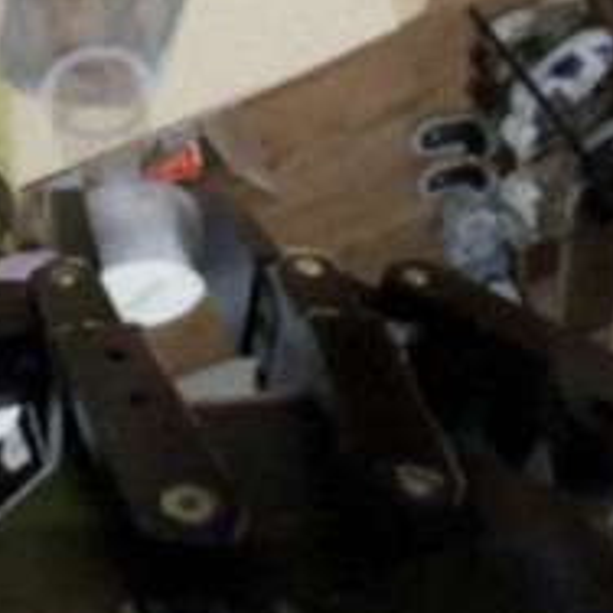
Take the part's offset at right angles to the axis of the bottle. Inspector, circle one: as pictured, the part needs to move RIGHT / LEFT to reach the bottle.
Left

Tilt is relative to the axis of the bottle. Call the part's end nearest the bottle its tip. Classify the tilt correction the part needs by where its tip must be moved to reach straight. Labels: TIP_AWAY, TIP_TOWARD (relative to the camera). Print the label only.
TIP_AWAY

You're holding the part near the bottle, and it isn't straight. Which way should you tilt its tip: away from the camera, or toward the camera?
away

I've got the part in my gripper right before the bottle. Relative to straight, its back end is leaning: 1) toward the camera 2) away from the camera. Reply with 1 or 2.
2

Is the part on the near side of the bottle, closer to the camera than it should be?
No

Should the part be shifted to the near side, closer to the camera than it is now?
Yes

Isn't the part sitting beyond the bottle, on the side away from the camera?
Yes
